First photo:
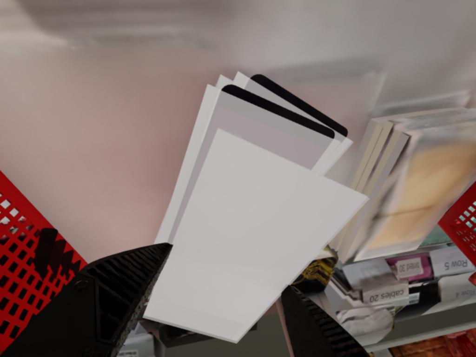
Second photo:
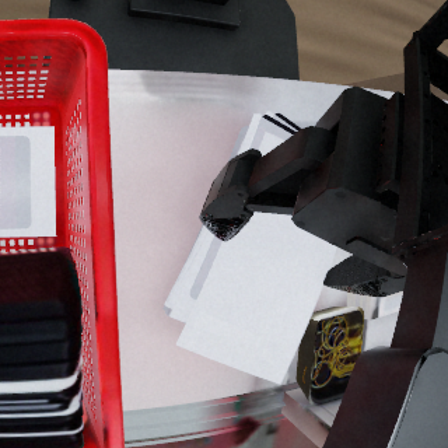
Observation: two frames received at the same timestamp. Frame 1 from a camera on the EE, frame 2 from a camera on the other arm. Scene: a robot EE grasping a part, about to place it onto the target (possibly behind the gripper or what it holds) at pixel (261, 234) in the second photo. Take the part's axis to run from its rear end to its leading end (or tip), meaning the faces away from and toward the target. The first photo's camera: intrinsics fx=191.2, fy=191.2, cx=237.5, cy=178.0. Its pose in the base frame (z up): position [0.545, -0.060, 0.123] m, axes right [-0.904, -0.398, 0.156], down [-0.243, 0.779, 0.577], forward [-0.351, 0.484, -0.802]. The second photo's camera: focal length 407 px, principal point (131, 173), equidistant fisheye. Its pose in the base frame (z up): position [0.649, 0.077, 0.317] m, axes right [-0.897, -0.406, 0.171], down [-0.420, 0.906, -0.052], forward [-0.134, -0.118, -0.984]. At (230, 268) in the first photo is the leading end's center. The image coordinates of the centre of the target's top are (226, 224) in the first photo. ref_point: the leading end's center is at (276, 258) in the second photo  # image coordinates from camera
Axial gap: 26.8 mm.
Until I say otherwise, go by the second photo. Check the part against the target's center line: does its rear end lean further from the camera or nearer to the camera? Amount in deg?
nearer, 13 degrees
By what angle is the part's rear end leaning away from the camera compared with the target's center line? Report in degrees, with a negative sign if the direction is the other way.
-13
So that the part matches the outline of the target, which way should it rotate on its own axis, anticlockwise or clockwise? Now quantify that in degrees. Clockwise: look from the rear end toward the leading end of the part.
anticlockwise, 1 degree
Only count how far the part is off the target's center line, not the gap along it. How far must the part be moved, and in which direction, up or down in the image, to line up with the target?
15.4 mm up
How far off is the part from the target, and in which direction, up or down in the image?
15.4 mm down
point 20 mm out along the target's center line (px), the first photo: (229, 246)
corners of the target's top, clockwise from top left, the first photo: (207, 83), (343, 142), (234, 285), (145, 280)
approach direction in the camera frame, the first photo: [-0.16, -0.58, 0.80]
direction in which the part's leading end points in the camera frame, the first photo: [0.04, -0.45, 0.89]
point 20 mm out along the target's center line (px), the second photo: (273, 236)
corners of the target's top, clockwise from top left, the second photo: (255, 112), (334, 159), (260, 348), (169, 317)
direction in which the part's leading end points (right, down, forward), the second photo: [0.02, 0.21, 0.98]
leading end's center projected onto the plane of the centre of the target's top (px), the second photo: (260, 253)
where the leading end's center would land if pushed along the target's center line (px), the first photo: (226, 237)
